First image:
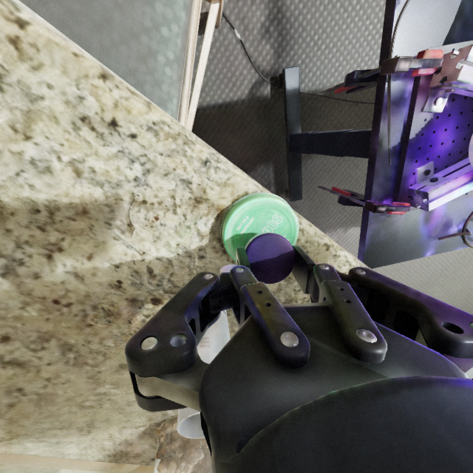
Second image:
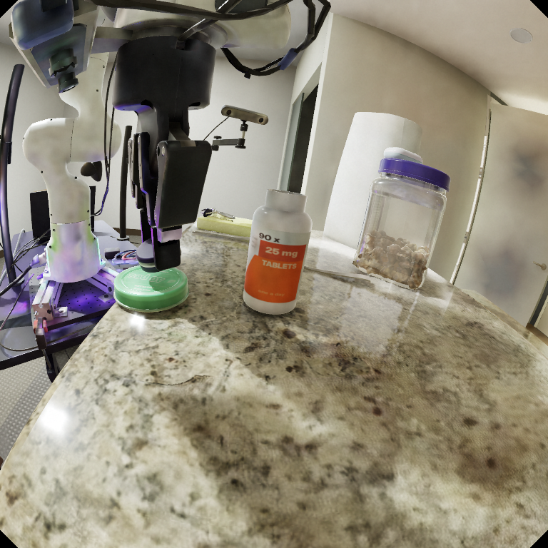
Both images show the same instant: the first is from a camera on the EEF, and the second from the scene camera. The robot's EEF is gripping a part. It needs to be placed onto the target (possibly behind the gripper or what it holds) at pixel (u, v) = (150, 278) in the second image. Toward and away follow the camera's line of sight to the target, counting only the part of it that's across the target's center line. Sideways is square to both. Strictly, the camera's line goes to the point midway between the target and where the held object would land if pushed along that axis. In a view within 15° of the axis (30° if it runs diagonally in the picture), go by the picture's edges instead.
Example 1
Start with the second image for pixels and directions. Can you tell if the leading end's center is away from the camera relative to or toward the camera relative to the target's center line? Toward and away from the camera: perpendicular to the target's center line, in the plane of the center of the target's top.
Away

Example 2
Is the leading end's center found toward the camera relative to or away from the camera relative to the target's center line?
Away

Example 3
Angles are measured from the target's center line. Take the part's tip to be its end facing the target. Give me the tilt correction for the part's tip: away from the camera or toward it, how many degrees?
Toward the camera, 12°

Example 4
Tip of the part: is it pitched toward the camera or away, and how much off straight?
Away, 12°

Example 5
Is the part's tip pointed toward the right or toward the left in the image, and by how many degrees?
Toward the right, 19°
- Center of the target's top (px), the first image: (262, 235)
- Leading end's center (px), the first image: (266, 256)
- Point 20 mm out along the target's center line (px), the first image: (268, 246)
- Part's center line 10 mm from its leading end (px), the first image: (269, 258)
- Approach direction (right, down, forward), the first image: [-0.14, -0.42, 0.90]
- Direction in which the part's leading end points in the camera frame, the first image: [-0.05, -0.06, 1.00]
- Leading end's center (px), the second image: (160, 258)
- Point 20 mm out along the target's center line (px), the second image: (149, 257)
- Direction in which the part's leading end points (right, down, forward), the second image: [0.08, 0.76, 0.64]
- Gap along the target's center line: 18.0 mm
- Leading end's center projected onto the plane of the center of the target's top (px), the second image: (161, 277)
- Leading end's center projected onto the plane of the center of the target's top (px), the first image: (261, 246)
